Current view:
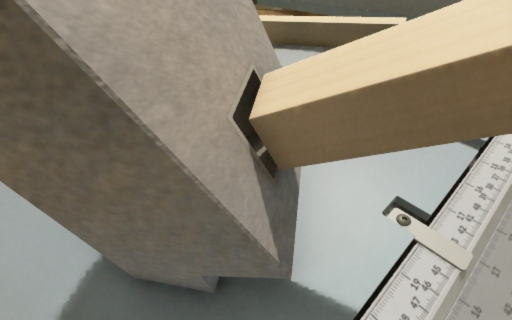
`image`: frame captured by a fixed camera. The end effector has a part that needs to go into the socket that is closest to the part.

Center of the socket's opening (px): (263, 122)
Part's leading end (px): (271, 121)
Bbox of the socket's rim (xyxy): [232, 68, 283, 180]
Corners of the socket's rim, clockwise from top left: (253, 68), (283, 126), (274, 180), (232, 117)
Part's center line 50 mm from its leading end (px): (443, 76)
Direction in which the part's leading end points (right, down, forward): [-0.87, 0.16, 0.46]
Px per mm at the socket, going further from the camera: 1.1
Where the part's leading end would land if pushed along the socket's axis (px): (266, 123)
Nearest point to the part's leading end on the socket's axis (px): (268, 121)
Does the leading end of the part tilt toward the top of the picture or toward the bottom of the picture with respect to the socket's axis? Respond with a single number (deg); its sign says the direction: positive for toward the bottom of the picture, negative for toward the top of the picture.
-2
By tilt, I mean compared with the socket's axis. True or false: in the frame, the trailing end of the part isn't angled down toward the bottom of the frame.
False
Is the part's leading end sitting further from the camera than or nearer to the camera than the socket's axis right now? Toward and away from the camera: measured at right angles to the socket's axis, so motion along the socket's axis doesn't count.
Further
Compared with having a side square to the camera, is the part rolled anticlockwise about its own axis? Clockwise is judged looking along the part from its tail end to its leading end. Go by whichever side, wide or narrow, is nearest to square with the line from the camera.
Yes
